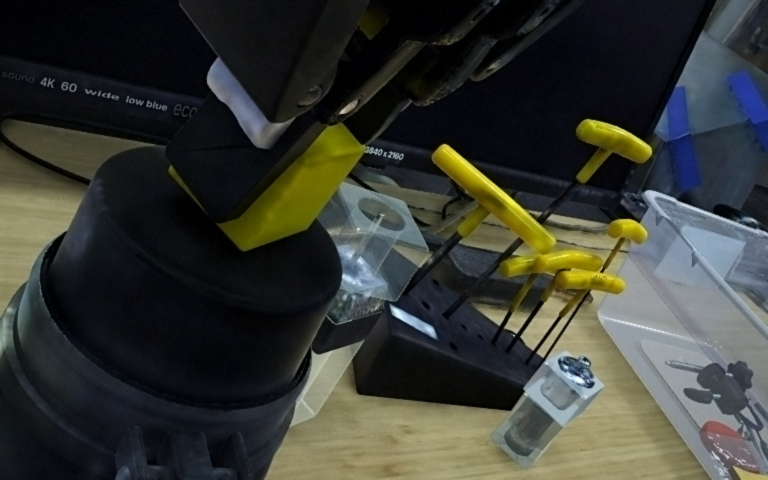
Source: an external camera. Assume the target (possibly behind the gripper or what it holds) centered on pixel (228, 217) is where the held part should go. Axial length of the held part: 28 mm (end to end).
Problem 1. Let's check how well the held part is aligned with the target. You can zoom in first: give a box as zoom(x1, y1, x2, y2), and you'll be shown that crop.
zoom(50, 0, 450, 400)
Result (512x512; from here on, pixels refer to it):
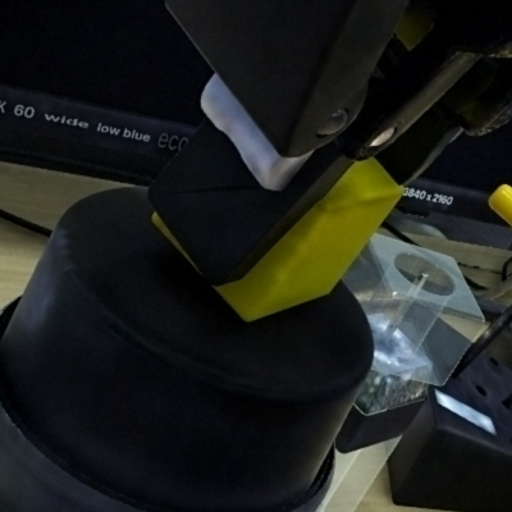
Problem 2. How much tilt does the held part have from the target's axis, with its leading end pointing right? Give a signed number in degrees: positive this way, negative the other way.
-7
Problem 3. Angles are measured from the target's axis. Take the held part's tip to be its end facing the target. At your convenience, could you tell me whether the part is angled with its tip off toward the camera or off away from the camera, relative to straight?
Away
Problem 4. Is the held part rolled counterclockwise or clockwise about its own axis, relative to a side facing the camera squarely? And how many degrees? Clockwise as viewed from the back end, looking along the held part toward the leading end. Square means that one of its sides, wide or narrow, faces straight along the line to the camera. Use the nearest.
Clockwise, 23 deg
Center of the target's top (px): (228, 278)
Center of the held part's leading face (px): (242, 259)
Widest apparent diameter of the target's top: 335 px
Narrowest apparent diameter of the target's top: 164 px
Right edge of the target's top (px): (374, 349)
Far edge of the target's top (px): (260, 214)
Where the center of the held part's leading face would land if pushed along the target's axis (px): (232, 279)
